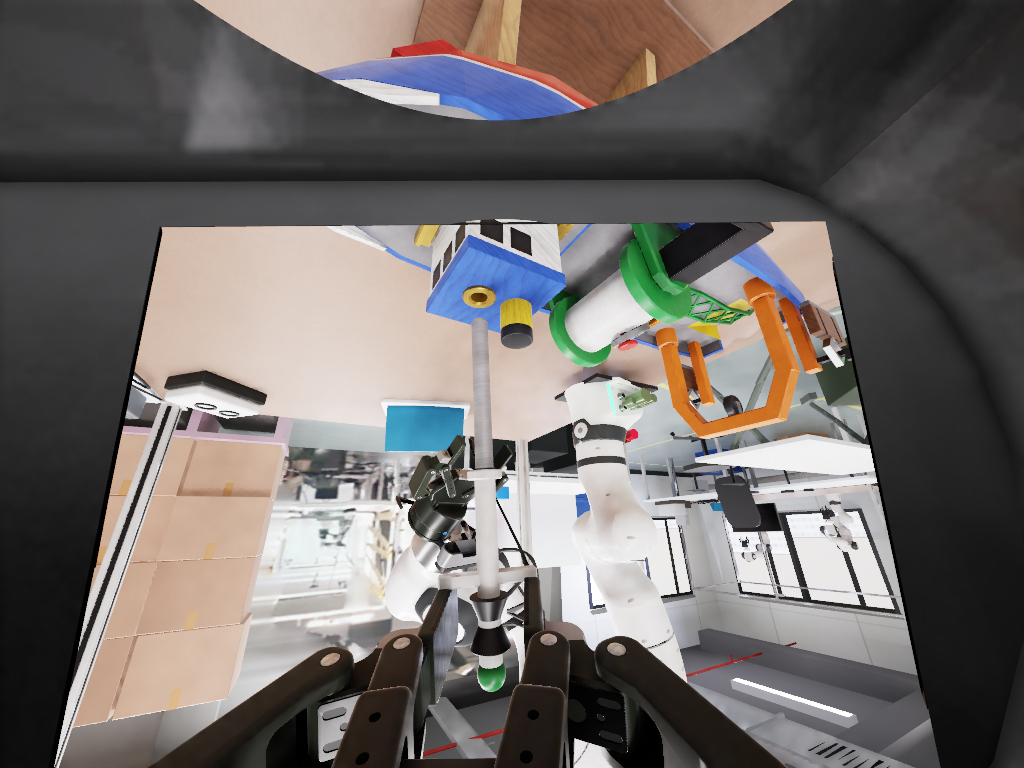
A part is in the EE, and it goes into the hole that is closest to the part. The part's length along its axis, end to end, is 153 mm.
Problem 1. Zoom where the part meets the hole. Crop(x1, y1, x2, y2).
crop(430, 250, 550, 370)
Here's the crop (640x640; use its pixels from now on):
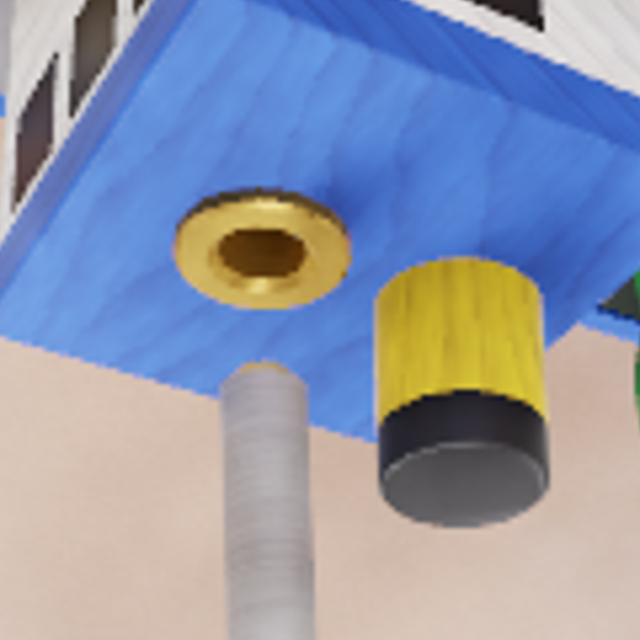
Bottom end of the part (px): (262, 371)
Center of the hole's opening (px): (262, 261)
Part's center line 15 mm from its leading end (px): (268, 523)
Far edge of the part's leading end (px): (262, 388)
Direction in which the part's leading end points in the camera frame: [-0.06, -0.96, 0.26]
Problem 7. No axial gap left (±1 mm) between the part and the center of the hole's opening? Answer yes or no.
No
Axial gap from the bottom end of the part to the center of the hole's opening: 13 mm
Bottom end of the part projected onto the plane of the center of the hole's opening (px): (263, 251)
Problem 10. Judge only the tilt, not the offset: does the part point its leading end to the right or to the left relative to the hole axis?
Left
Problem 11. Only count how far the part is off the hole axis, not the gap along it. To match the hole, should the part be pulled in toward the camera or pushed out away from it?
Pushed out
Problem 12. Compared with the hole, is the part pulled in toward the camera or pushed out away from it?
Pulled in
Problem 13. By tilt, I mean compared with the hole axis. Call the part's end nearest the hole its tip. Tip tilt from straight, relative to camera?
7° toward the camera.
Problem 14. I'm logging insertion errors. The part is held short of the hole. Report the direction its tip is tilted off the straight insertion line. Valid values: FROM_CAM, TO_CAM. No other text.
TO_CAM
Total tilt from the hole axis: 7°
